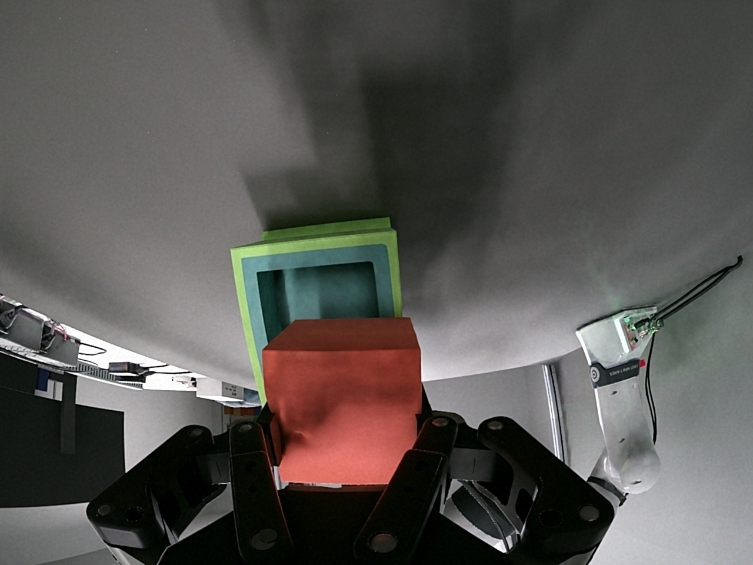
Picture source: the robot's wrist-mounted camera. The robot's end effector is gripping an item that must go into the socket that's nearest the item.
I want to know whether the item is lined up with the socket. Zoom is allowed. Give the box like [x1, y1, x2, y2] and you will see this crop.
[150, 190, 490, 530]
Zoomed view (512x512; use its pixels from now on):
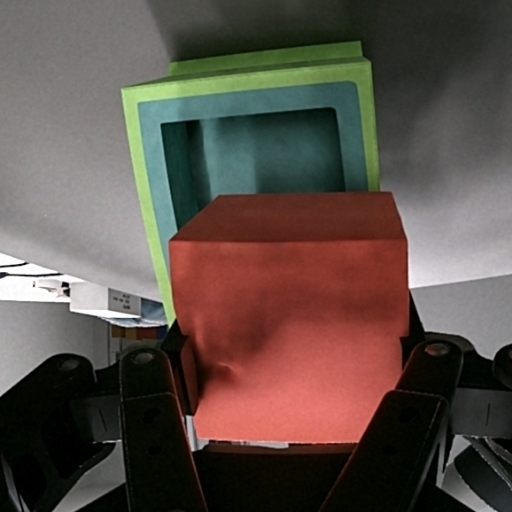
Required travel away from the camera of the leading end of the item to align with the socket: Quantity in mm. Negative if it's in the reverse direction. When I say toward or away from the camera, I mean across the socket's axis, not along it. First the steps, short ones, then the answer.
Leading end at (309, 280), socket at (257, 207)
Gap along the axis ≈ 5.5 mm
Pushed straight in, it lands at (309, 273)
Its miss has a component of 51.3 px away from the camera
Scale that way ≈ 2.51 px/mm
Offset = 51.3 / 2.51 = 20.4 mm
Answer: -20.4
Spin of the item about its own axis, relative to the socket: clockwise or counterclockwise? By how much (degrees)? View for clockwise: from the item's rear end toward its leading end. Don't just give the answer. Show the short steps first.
Across its leading end, its midline runs from (225, 280) to (395, 277)
Matched to the socket, that would run from (225, 285) to (394, 272)
So it's rolled about 3° clockwise
Answer: 3° clockwise
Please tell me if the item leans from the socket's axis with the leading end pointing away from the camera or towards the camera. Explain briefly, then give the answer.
Leading end at (309, 280)
50 mm back along its center line: (300, 351)
If it were straight, that would be at (300, 364)
The difference has a component of 12.0 px towards the camera
At about 2.9 px/mm, that's 12.0 / 2.9 = 4.1 mm
Its rear end leans asin(4.1 / 50) = 5° that way, so its leading end points away from the camera
Answer: Away
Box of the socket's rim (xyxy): [158, 106, 353, 292]
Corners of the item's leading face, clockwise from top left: (217, 194), (394, 189), (394, 353), (234, 356)
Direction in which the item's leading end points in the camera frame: [-0.01, -0.12, 0.99]
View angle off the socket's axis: 21°
